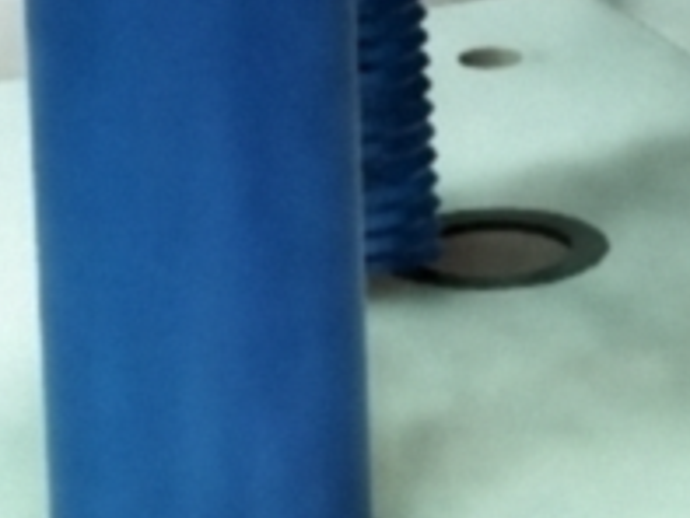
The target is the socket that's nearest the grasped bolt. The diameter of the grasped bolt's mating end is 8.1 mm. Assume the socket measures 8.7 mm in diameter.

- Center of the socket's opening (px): (491, 248)
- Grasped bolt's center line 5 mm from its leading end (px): (362, 166)
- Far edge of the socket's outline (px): (489, 220)
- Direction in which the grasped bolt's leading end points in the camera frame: [0.08, 0.96, 0.28]
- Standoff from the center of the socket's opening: 2 mm

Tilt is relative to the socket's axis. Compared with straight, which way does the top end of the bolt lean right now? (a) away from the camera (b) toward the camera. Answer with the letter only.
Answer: a

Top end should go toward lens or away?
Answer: toward

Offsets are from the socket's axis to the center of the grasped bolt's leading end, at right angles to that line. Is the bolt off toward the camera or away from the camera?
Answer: toward the camera

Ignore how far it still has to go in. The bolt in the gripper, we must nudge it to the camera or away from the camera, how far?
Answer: Away from the camera, 5 mm.

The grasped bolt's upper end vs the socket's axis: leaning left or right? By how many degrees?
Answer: 2 degrees left
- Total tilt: 7 degrees
